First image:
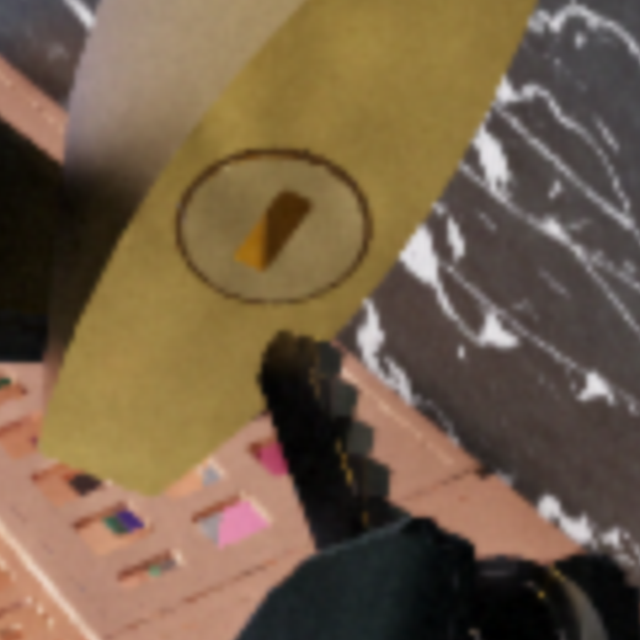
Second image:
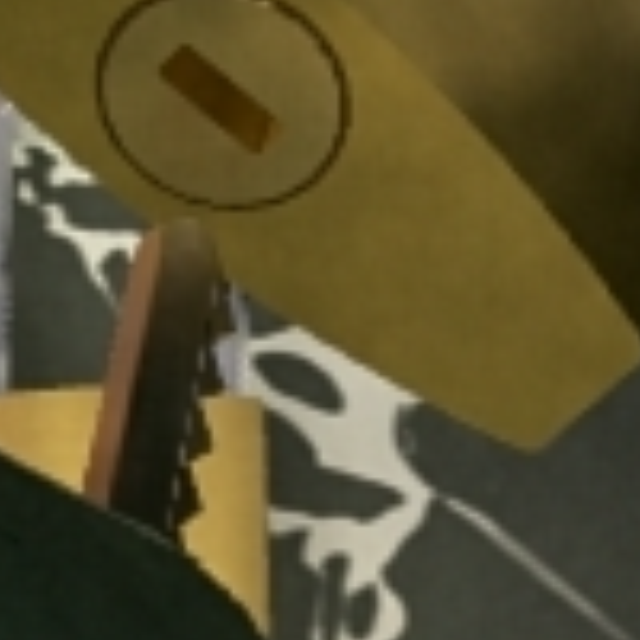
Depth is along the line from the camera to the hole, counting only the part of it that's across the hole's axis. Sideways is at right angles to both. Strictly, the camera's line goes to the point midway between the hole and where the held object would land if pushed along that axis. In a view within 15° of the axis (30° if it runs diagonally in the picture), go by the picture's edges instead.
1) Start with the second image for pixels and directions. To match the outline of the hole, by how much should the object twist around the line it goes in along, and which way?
Anticlockwise, 9.8°.
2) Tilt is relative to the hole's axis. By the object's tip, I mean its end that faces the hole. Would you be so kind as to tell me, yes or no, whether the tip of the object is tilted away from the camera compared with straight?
No
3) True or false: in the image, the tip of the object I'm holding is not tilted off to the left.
False
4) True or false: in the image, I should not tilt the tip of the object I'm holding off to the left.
True
